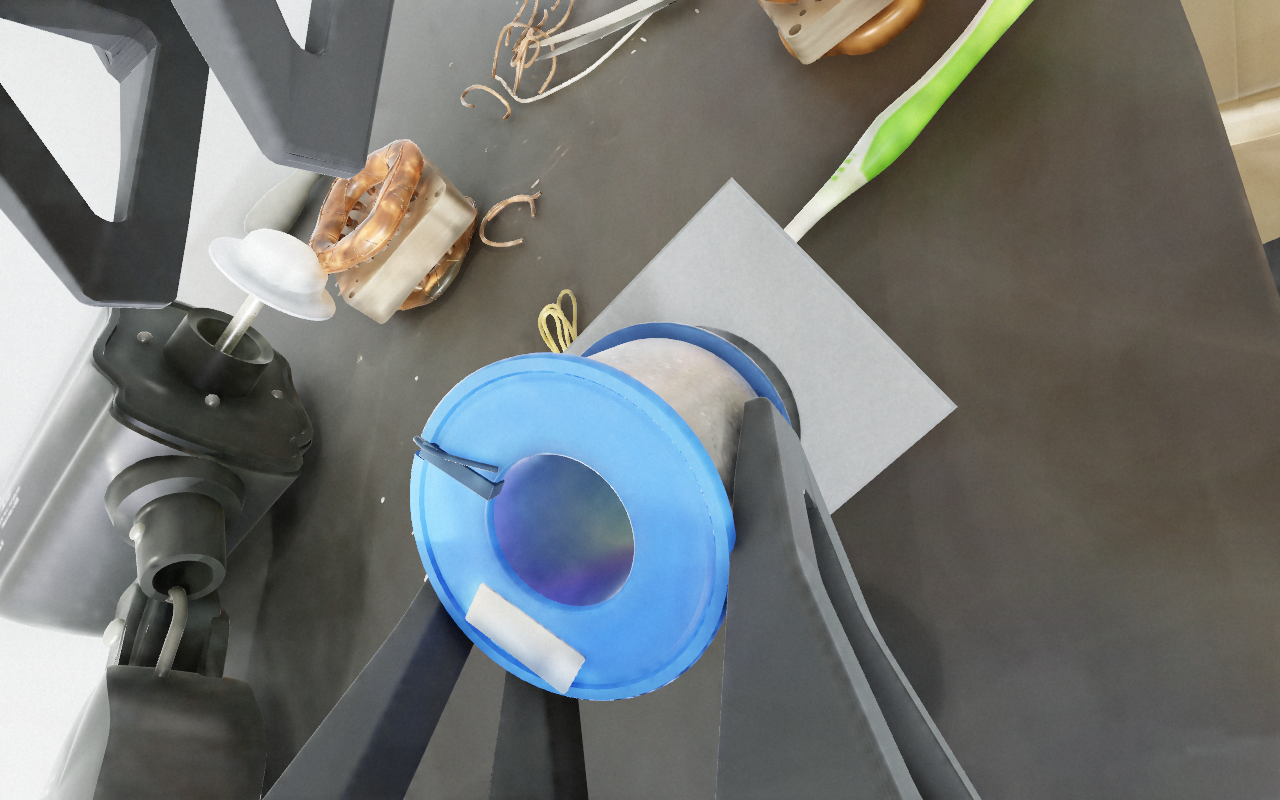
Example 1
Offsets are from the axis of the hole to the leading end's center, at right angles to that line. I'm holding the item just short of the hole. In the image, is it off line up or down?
up

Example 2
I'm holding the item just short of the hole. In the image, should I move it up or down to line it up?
down

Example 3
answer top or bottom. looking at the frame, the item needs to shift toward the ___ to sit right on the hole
bottom

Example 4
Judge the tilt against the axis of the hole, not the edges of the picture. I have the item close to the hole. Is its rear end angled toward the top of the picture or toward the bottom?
Bottom

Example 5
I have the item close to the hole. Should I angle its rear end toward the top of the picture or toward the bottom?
Top

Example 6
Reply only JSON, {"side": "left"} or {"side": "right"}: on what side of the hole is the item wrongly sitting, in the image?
{"side": "right"}

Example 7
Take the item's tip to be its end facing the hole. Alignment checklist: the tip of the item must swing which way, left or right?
left

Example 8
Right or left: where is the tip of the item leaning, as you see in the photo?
right
